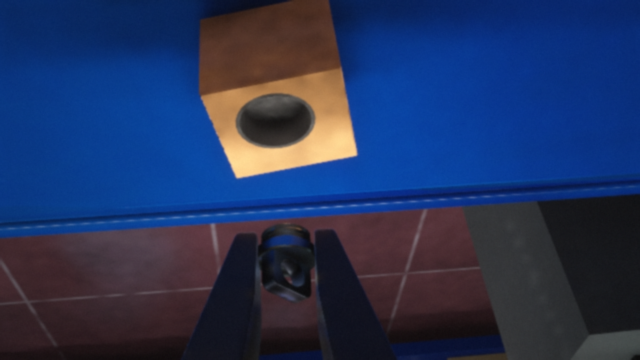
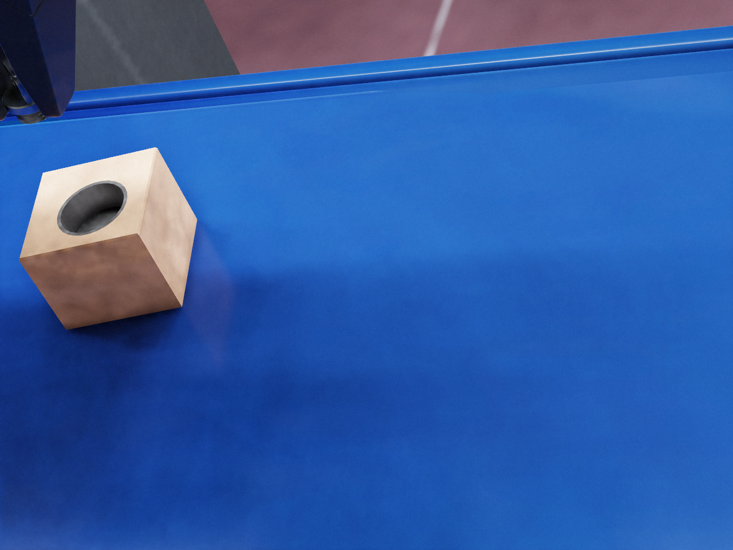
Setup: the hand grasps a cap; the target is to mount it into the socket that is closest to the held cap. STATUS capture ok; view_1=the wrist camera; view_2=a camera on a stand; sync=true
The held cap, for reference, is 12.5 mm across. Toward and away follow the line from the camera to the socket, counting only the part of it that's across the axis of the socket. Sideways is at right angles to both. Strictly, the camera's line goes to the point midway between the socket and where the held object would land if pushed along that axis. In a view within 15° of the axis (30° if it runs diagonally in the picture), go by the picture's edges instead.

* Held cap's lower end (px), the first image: (285, 235)
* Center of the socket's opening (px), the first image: (275, 122)
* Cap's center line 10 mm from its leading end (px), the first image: (286, 278)
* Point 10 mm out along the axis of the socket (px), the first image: (278, 154)
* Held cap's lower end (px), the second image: (38, 110)
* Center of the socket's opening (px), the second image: (92, 207)
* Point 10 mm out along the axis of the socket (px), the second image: (74, 178)
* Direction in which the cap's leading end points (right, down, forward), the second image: [0.26, 0.68, 0.69]
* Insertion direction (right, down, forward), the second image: [0.32, 0.67, 0.67]
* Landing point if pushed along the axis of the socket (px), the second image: (94, 202)
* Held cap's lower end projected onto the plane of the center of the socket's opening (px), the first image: (276, 127)

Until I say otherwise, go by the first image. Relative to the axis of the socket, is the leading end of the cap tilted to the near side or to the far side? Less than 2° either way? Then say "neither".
neither

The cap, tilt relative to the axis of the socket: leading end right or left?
Right

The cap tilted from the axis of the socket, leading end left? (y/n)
No

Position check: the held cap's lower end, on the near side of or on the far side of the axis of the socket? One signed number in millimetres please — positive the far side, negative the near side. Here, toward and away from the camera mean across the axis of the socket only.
1.9

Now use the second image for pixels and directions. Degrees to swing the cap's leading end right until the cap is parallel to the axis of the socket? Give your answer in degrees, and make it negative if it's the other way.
3

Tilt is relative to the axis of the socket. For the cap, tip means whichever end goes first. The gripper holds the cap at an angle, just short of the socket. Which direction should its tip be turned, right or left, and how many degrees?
Right, 3 degrees

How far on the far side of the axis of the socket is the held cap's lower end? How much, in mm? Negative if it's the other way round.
1.5

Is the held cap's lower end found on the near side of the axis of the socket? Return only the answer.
No

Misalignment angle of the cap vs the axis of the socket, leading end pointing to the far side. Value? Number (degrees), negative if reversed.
2

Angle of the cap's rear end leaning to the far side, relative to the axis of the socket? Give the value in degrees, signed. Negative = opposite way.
-2

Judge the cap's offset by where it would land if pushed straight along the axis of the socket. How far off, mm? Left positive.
-1.2 mm
